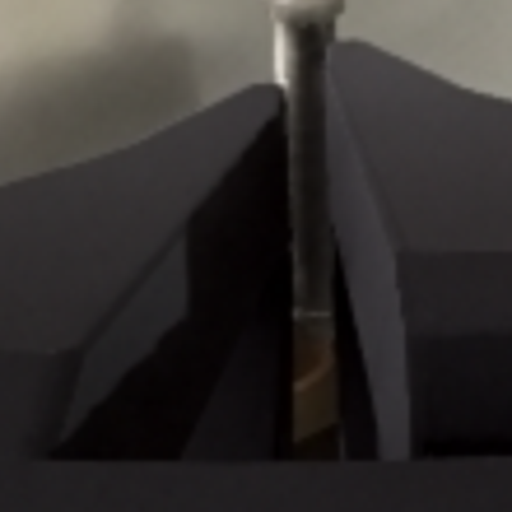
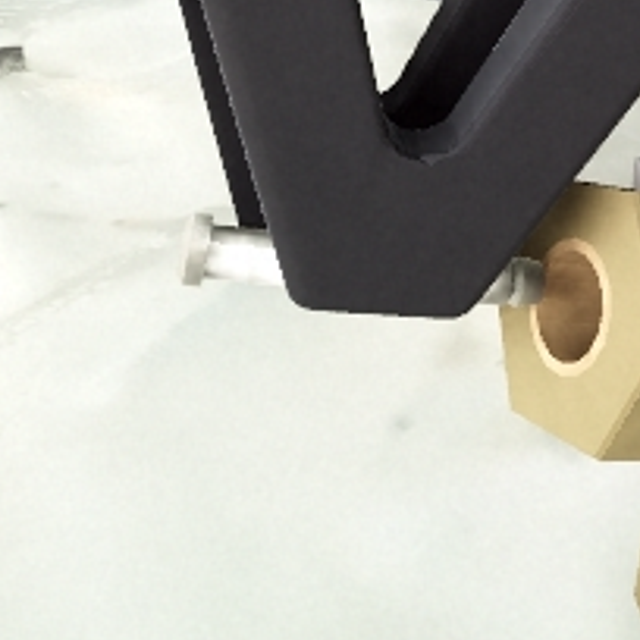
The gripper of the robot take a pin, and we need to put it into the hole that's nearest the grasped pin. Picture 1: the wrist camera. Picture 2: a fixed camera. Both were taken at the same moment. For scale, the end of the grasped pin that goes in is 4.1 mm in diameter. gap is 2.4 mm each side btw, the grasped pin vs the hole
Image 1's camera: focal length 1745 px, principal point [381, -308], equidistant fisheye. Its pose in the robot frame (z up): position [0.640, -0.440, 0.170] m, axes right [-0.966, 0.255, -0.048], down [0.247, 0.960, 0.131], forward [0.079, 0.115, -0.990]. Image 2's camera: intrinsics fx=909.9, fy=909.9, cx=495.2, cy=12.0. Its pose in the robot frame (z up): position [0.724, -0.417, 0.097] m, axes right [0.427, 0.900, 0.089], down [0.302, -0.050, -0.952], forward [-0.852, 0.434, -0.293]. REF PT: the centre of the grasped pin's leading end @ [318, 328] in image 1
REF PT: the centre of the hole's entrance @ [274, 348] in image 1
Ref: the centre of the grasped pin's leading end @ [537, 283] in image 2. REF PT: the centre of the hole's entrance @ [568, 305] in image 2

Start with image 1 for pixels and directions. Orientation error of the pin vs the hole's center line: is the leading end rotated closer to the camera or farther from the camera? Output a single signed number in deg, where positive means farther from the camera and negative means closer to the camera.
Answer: -4
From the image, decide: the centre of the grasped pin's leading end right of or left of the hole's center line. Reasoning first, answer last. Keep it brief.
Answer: Leading end at [318, 328], hole at [274, 348]
Gap along the axis ≈ 0.8 mm
Pushed straight in, it lands at [321, 336]
Its miss has a component of 48.4 px right
Scale that way ≈ 13.15 px/mm
Offset = 48.4 / 13.15 = 3.7 mm
So: Right
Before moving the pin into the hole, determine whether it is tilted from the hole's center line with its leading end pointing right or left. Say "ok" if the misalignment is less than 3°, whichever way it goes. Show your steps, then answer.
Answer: Leading end at [318, 328]
20 mm back along its center line: [308, 102]
If it were straight, that would be at [238, 132]
The difference has a component of 77.6 px right
At about 14.34 px/mm, that's 77.6 / 14.34 = 5.4 mm
Its rear end leans asin(5.4 / 20) = 16° that way, so its leading end points left
So: Left
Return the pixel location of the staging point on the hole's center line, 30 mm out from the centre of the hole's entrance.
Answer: [142, 42]
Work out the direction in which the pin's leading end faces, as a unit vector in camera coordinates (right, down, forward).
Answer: [0.02, 0.96, 0.28]
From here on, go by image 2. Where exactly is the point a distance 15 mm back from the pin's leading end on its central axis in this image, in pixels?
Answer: [365, 266]
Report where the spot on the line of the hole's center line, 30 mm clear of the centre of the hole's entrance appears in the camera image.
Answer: [208, 273]
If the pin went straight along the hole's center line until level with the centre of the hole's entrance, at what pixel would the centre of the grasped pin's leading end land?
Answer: [545, 284]
